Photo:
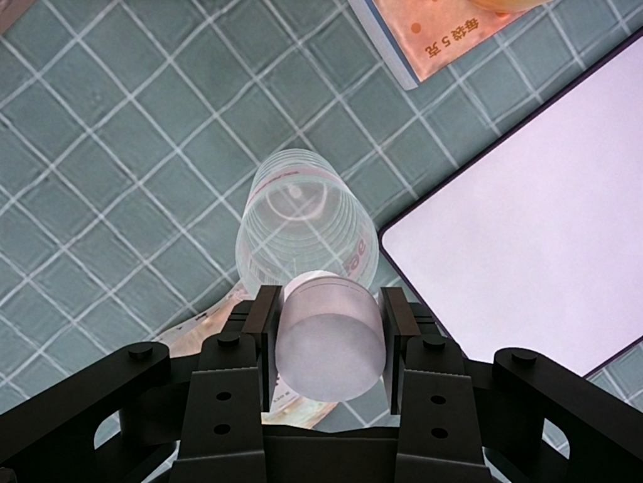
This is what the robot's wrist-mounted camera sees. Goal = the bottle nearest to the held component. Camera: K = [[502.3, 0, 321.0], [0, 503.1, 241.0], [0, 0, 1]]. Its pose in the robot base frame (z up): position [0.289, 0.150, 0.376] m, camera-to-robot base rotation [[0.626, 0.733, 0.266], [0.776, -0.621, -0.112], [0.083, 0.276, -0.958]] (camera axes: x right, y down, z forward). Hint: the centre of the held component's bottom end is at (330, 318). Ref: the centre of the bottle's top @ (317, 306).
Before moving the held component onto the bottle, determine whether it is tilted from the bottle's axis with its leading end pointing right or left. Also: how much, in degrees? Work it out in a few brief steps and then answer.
Leading end at (330, 318)
20 mm back along its center line: (330, 358)
If it were straight, that would be at (338, 349)
The difference has a component of 9.4 px left
At about 3.64 px/mm, that's 9.4 / 3.64 = 2.6 mm
Its rear end leans asin(2.6 / 20) = 7° that way, so its leading end points right
So: right, 7°
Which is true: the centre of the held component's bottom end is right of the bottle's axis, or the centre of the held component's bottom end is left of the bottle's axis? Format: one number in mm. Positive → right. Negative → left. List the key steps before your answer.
Leading end at (330, 318), bottle at (317, 306)
Gap along the axis ≈ 13.3 mm
Pushed straight on, it lands at (326, 302)
Its miss has a component of 9.7 px right
Scale that way ≈ 2.97 px/mm
Offset = 9.7 / 2.97 = 3.3 mm
So: 3.3
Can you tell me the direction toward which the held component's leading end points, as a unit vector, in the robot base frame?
[-0.04, 0.17, -0.99]
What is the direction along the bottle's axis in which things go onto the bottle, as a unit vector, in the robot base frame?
[0.00, 0.00, -1.00]
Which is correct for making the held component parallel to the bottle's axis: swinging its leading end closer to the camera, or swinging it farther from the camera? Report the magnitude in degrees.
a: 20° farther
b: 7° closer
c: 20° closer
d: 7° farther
d
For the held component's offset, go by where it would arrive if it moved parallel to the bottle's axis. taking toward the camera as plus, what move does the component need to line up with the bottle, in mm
-1.0 mm
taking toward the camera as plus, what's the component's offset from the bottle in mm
+1.0 mm
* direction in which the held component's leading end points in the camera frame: [0.02, -0.41, 0.91]
